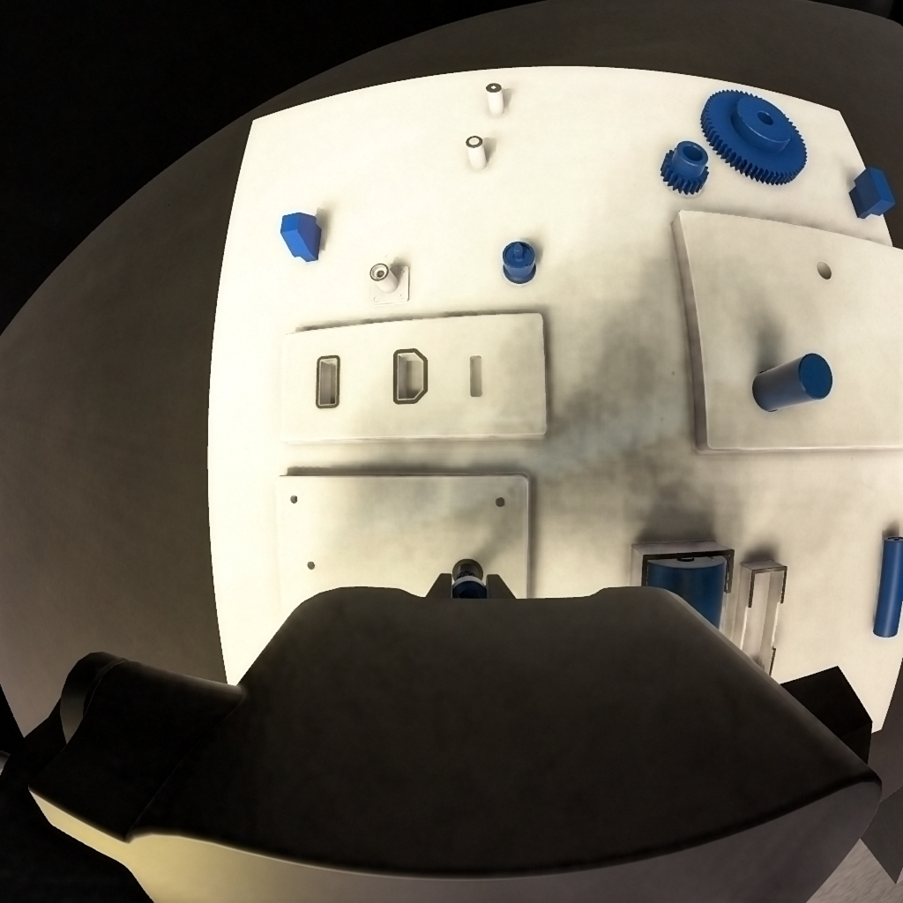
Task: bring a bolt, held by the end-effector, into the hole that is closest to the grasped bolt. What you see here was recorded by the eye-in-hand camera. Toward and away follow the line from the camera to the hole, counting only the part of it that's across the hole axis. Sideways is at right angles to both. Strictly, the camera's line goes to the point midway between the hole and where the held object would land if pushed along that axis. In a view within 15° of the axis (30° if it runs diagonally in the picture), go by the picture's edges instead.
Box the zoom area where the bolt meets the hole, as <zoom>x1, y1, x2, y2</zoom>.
<zoom>420, 530, 520, 630</zoom>
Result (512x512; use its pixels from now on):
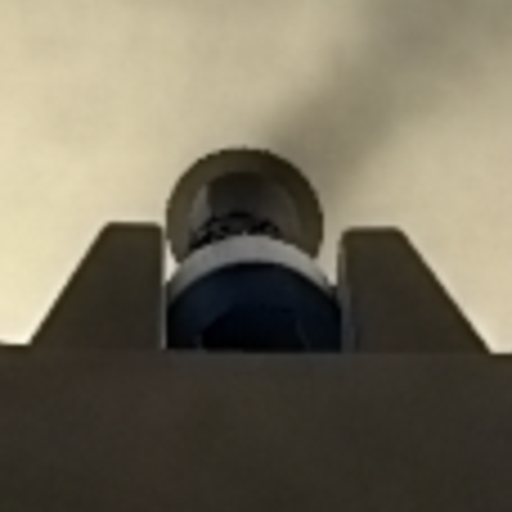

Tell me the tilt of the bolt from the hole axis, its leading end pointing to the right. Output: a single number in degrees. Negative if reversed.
-8

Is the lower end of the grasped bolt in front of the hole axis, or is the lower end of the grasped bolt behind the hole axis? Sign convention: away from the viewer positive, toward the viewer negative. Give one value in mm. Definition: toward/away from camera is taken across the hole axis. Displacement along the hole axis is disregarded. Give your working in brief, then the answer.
Leading end at [237, 260], hole at [243, 225]
Gap along the axis ≈ 4.7 mm
Pushed straight in, it lands at [246, 245]
Its miss has a component of 16.1 px away from the viewer
Scale that way ≈ 12.18 px/mm
Offset = 16.1 / 12.18 = 1.3 mm
Answer: 1.3

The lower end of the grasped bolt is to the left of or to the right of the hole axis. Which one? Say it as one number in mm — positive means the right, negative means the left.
0.9

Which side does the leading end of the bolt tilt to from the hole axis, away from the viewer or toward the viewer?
Away

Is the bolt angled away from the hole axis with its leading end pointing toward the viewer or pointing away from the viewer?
Away
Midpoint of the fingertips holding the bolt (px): [229, 282]
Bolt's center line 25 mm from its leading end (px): [250, 342]
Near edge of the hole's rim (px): [270, 177]
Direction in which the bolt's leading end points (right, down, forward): [0.00, 0.07, 1.00]
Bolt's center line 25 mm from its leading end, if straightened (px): [185, 356]
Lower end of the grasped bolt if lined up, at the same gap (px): [235, 240]
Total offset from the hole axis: 1.6 mm
